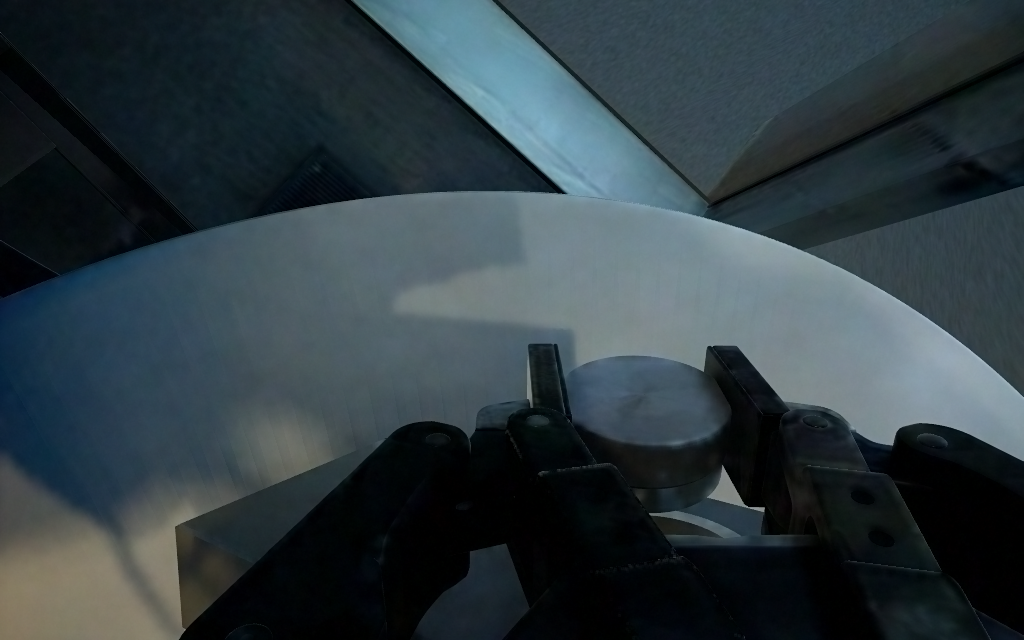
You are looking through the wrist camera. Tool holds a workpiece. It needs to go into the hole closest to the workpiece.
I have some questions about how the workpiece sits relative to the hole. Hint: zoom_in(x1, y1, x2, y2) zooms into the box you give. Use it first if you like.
zoom_in(420, 240, 820, 640)
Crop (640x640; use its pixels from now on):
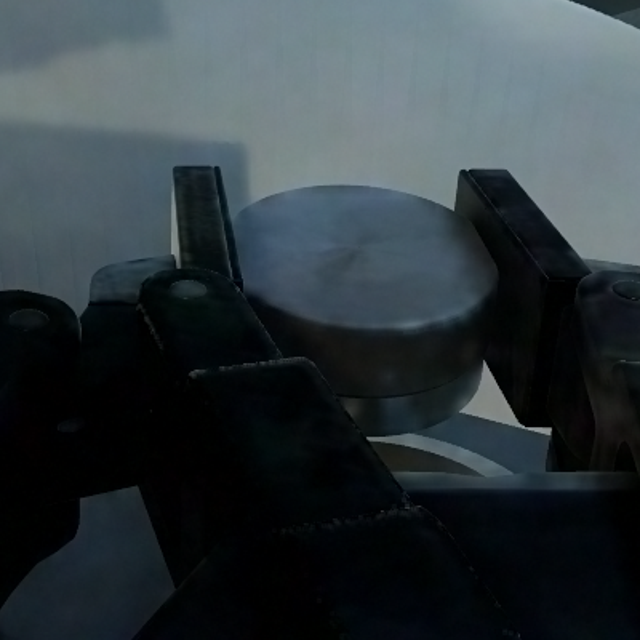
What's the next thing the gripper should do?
Swing the workpiece's tail end 14° to the far side, pivoting on its leading end. Move the workpiece 5.8 mm right and 3.2 mm to the near side. Then push it straight in.
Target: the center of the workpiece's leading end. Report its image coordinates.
(349,351)
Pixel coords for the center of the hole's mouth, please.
(379,504)
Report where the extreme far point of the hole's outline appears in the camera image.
(381,441)
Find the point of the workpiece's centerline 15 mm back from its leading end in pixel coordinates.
(354,264)
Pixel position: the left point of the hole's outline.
(242,486)
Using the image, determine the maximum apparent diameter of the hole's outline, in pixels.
285 px
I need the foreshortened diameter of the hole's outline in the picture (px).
140 px
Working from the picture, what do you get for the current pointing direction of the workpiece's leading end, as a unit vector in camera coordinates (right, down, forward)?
[0.02, 0.91, 0.42]
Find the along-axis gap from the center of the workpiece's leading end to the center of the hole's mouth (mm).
22.0 mm
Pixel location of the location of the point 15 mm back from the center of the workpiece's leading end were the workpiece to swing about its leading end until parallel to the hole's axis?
(355,253)
